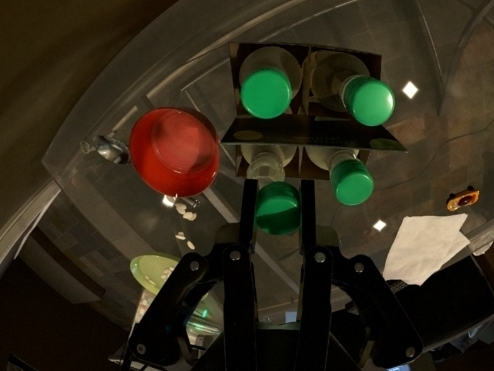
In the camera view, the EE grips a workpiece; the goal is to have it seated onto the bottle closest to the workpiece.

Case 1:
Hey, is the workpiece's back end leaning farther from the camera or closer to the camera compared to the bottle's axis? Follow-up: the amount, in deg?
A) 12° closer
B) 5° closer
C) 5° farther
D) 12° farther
B

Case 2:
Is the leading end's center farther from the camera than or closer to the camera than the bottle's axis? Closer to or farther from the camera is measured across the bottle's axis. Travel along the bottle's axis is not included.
Farther

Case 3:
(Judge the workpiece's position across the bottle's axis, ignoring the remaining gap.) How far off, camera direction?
1.3 mm too far from the camera.

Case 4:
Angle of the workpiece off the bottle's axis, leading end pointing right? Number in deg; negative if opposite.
0
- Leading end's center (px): (278, 200)
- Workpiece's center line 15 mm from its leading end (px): (278, 215)
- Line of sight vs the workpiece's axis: 32°
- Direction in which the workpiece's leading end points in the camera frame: [-0.01, -0.47, 0.88]
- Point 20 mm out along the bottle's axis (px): (262, 210)
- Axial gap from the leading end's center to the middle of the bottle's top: 8.6 mm
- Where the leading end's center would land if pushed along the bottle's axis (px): (278, 191)
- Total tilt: 5°
